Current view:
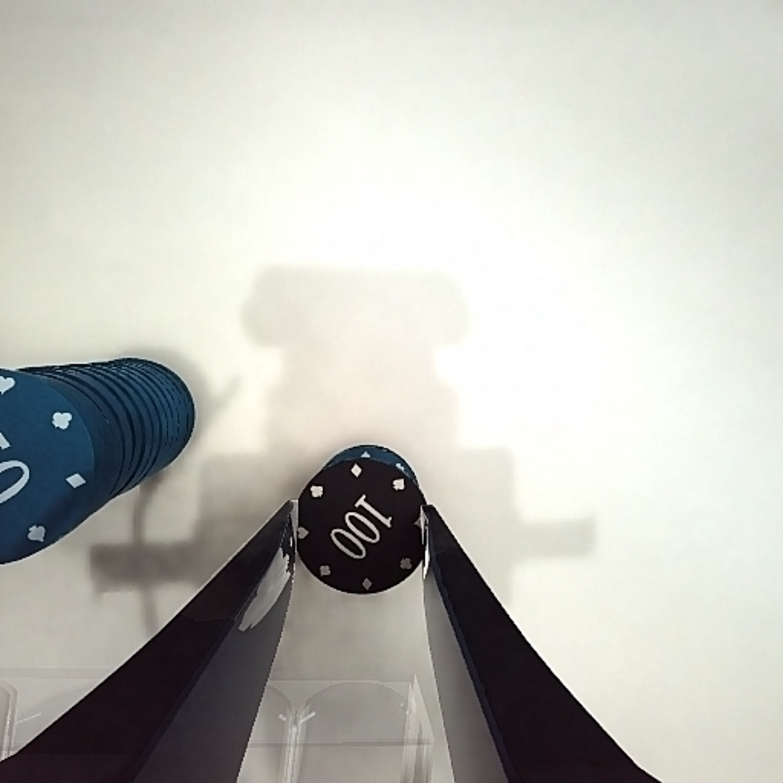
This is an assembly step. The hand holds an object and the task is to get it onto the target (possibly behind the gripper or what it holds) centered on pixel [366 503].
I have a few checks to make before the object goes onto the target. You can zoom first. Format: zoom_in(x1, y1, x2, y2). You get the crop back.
zoom_in(240, 380, 490, 630)
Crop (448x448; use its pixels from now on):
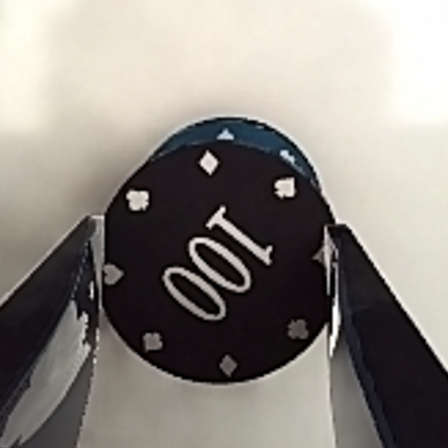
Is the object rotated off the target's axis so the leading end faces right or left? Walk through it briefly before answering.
Leading end at [219, 257]
10 mm back along its center line: [214, 286]
If it were straight, that would be at [223, 281]
The difference has a component of 9.6 px left
At about 7.04 px/mm, that's 9.6 / 7.04 = 1.4 mm
Its back end leans asin(1.4 / 10) = 8° that way, so its leading end points right
So: right
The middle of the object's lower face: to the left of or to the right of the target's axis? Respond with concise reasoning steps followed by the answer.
Leading end at [219, 257], target at [226, 221]
Gap along the axis ≈ 22.7 mm
Pushed straight on, it lands at [214, 217]
Its miss has a component of 11.4 px left
Scale that way ≈ 5.24 px/mm
Offset = 11.4 / 5.24 = 2.2 mm
So: left
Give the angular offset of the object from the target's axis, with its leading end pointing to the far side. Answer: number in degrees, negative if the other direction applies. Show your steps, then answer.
Leading end at [219, 257]
10 mm back along its center line: [214, 286]
If it were straight, that would be at [223, 281]
The difference has a component of 3.5 px to the far side
At about 6.89 px/mm, that's 3.5 / 6.89 = 0.5 mm
Its back end leans asin(0.5 / 10) = 3° that way, so its leading end points to the near side
So: -3
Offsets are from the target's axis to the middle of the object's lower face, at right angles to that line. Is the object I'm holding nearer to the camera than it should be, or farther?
It's nearer than it should be.
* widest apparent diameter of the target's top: 204 px
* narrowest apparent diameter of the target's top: 193 px
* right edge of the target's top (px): [323, 200]
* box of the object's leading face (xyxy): [99, 138, 340, 373]
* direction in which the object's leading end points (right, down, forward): [0.00, -0.06, 1.00]
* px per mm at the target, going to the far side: 5.1
